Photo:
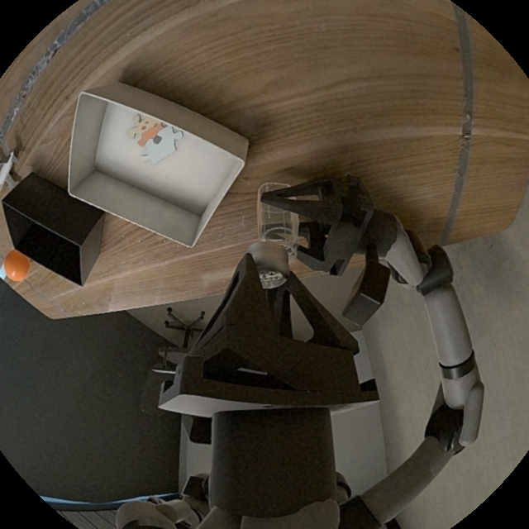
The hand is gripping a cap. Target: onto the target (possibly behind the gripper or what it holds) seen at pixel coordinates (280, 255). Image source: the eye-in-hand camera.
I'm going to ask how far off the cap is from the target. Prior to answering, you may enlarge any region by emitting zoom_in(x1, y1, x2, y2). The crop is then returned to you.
zoom_in(200, 180, 320, 300)
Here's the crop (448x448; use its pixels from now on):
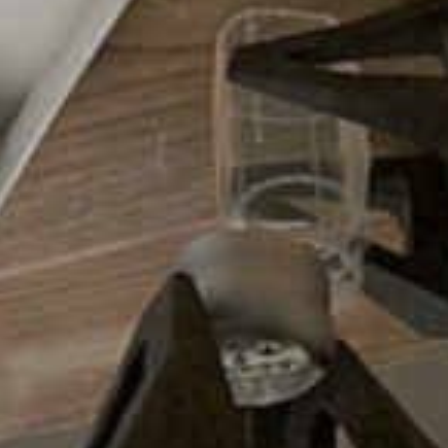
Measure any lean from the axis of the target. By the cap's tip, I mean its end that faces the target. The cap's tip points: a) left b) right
b
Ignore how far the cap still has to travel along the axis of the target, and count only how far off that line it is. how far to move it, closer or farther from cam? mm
farther, 19.4 mm
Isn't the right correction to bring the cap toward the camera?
No
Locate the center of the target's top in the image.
(299, 281)
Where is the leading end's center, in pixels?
(248, 284)
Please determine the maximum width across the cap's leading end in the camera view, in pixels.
163 px
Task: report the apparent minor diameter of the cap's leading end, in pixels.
106 px
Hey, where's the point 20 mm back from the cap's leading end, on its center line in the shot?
(245, 364)
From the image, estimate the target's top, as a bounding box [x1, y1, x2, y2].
[236, 236, 362, 322]
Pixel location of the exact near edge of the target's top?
(298, 235)
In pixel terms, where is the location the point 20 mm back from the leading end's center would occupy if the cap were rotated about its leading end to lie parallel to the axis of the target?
(250, 361)
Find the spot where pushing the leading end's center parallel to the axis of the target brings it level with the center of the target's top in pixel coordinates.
(247, 223)
